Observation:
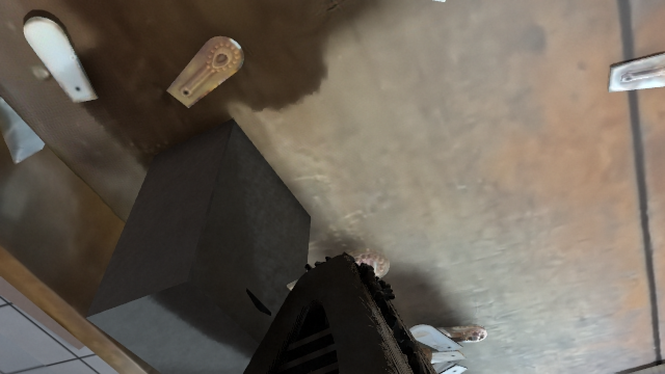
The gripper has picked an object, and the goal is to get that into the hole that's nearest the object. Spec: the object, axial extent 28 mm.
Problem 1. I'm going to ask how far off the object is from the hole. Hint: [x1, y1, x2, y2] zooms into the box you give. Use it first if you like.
[190, 134, 430, 374]
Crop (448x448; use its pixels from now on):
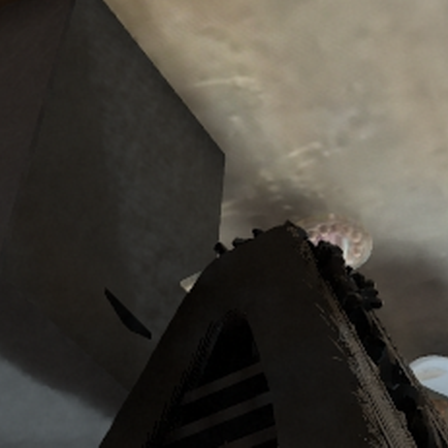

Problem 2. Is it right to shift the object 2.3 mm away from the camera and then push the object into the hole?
No. That move goes the wrong way. Tilt the object's back end 3° down in the image and 3° away from the camera, pivoting on its leading end. Move the object 2.3 mm towards the camera. Then push it straight in.

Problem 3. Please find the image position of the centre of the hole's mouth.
(127, 318)

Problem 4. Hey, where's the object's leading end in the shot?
(197, 298)

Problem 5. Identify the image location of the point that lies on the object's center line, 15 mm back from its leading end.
(285, 263)

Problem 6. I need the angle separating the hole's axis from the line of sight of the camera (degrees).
60

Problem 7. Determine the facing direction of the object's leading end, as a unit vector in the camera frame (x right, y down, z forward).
[-0.84, 0.40, 0.38]

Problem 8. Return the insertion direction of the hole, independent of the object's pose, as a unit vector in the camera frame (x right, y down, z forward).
[-0.88, 0.34, 0.34]

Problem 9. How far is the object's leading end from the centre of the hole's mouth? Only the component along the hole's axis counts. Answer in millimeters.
10.7 mm

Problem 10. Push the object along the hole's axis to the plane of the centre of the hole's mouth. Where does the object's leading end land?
(136, 318)

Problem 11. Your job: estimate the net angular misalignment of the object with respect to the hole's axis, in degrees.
5
